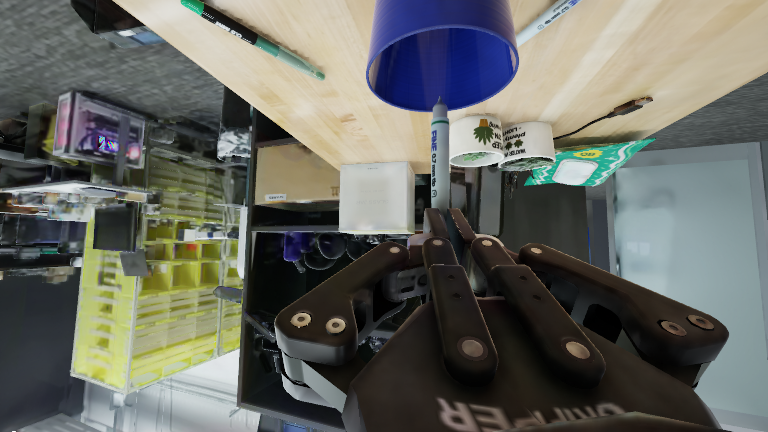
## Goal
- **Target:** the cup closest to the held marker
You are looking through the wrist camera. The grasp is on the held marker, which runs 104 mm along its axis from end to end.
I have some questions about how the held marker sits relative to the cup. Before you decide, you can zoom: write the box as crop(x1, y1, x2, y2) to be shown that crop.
crop(300, 0, 570, 270)
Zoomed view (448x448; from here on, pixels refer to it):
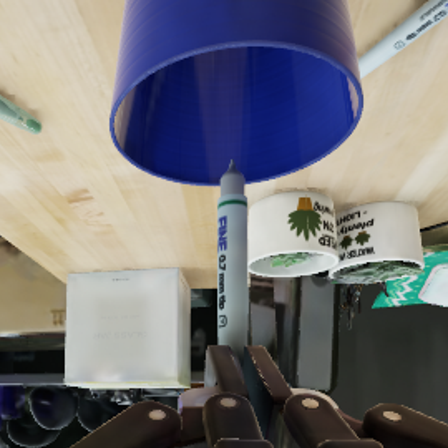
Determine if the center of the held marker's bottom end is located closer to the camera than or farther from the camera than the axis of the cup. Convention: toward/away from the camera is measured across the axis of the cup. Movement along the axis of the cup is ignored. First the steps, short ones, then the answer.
Leading end at (232, 159), cup at (230, 132)
Gap along the axis ≈ 3.6 mm
Pushed straight in, it lands at (232, 150)
Its miss has a component of 17.8 px farther from the camera
Scale that way ≈ 1.54 px/mm
Offset = 17.8 / 1.54 = 11.6 mm
Answer: farther
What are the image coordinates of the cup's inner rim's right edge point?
(355, 120)
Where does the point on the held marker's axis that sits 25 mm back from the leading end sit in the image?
(232, 227)
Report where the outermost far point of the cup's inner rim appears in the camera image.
(231, 184)
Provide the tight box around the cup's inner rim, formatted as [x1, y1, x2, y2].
[113, 46, 357, 185]
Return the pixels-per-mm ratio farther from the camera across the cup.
1.6
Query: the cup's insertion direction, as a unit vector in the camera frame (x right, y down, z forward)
[0.01, -0.99, 0.10]
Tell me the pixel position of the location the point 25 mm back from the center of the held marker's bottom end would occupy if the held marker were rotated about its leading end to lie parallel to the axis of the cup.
(232, 227)
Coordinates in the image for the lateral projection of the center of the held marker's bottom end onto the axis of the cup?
(230, 142)
